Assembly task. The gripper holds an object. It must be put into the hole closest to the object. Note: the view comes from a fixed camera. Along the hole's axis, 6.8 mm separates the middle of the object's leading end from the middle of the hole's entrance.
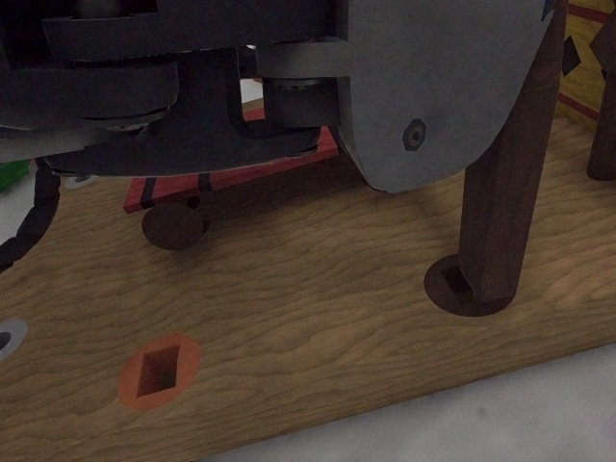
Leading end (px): (484, 284)
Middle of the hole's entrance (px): (468, 282)
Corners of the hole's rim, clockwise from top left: (440, 271), (475, 261), (499, 295), (461, 305)
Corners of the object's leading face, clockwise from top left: (459, 272), (489, 266), (512, 297), (479, 304)
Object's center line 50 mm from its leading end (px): (506, 130)
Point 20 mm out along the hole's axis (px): (469, 235)
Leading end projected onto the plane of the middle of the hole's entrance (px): (483, 299)
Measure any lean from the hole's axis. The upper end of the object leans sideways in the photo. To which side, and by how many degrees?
Right, 3°
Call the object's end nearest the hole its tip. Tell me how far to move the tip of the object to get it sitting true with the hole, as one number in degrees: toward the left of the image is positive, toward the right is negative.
-3°
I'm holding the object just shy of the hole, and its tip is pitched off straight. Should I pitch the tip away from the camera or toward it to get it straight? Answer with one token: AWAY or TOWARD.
AWAY
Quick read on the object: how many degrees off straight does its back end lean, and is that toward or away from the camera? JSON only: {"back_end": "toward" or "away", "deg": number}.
{"back_end": "away", "deg": 2}
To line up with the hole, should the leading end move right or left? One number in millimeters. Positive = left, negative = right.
4.7
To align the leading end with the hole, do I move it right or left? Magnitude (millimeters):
Left, 4.7 mm
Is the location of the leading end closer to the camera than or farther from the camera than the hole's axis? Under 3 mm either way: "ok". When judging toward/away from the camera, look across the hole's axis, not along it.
Closer
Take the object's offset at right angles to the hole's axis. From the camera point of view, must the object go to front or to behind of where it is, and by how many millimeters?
To behind, 6.5 mm
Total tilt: 4°
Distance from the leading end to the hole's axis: 8.0 mm
